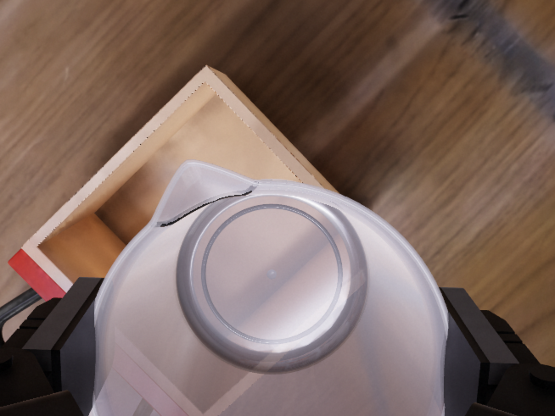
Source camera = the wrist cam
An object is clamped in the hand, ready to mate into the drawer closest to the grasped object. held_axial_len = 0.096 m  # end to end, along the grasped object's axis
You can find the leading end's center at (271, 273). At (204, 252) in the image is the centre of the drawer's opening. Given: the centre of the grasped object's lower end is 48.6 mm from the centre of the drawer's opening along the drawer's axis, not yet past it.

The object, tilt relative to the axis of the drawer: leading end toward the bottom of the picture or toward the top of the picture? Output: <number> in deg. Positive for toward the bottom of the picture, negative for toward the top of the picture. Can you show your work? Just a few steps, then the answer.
Leading end at (271, 273)
50 mm back along its center line: (270, 309)
If it were straight, that would be at (268, 321)
The difference has a component of 11.7 px toward the top of the picture
At about 3.55 px/mm, that's 11.7 / 3.55 = 3.3 mm
Its tail end leans asin(3.3 / 50) = 4° that way, so its leading end points toward the bottom of the picture
Answer: 4

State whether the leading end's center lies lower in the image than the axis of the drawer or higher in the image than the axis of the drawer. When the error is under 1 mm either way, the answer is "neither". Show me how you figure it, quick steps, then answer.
Leading end at (271, 273), drawer at (204, 252)
Gap along the axis ≈ 48.6 mm
Pushed straight in, it lands at (273, 244)
Its miss has a component of 8.7 px toward the top of the picture
Scale that way ≈ 2.31 px/mm
Offset = 8.7 / 2.31 = 3.8 mm
Answer: Higher

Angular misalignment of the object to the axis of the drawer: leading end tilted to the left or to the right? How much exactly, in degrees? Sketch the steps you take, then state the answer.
Leading end at (271, 273)
50 mm back along its center line: (270, 309)
If it were straight, that would be at (268, 321)
The difference has a component of 1.6 px to the right
At about 3.67 px/mm, that's 1.6 / 3.67 = 0.4 mm
Its tail end leans asin(0.4 / 50) = 0° that way
Answer: 0°
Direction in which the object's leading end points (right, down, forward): [0.03, -0.04, 1.00]
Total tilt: 4°
